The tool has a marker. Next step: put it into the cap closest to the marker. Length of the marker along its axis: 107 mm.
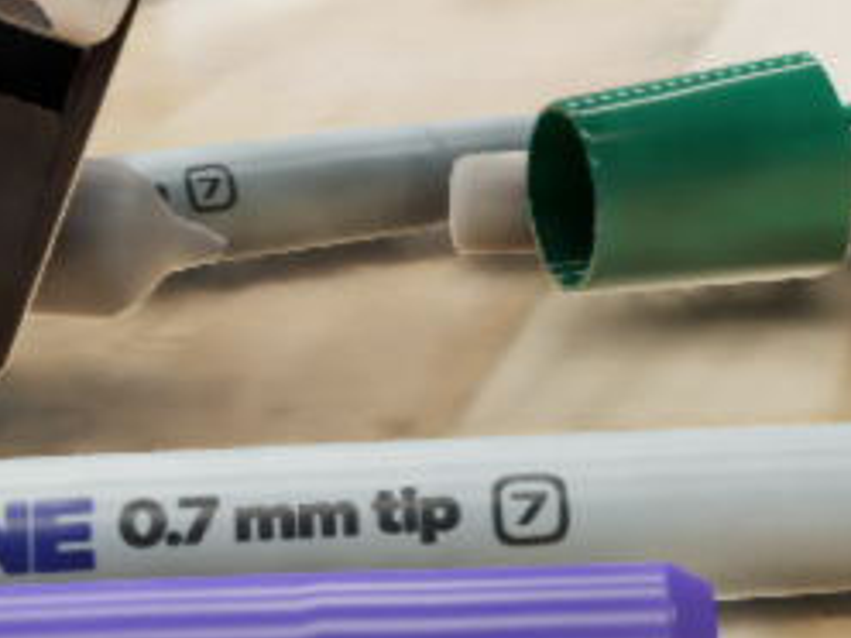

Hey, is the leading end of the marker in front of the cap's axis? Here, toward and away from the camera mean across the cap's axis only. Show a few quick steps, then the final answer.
Leading end at x=224, y=247, cap at x=562, y=197
Gap along the axis ≈ 29.1 mm
Pushed straight in, it lands at x=585, y=206
Its miss has a component of 22.1 px toward the viewer
Scale that way ≈ 4.7 px/mm
Offset = 22.1 / 4.7 = 4.7 mm
Answer: yes
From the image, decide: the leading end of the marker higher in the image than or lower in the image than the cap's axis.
lower
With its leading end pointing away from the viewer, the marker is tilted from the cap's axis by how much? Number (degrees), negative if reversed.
-6
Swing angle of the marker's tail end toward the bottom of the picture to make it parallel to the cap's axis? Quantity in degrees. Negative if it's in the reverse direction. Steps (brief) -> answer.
Leading end at x=224, y=247
10 mm back along its center line: x=90, y=236
If it were straight, that would be at x=93, y=262
The difference has a component of 26.4 px toward the top of the picture
At about 13.61 px/mm, that's 26.4 / 13.61 = 1.9 mm
Its tail end leans asin(1.9 / 10) = 11° that way, so its leading end points toward the bottom of the picture
Answer: 11
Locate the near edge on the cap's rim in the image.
x=595, y=193
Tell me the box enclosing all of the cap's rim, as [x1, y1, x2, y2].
[529, 109, 596, 286]
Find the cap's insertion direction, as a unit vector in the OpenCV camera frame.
[0.90, -0.06, 0.43]
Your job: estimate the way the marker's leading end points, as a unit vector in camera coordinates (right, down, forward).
[0.94, 0.12, 0.31]
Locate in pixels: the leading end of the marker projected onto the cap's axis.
x=206, y=237
